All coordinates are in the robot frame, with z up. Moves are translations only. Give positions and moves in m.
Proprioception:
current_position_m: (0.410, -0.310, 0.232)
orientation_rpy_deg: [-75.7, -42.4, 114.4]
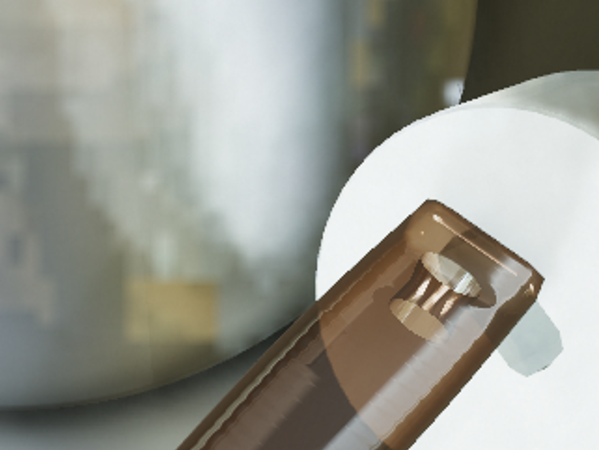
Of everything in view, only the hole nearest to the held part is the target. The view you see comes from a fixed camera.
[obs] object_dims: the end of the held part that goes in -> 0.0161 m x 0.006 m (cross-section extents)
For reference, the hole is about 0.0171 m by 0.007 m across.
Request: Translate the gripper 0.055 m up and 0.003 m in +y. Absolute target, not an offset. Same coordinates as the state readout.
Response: (0.410, -0.307, 0.287)
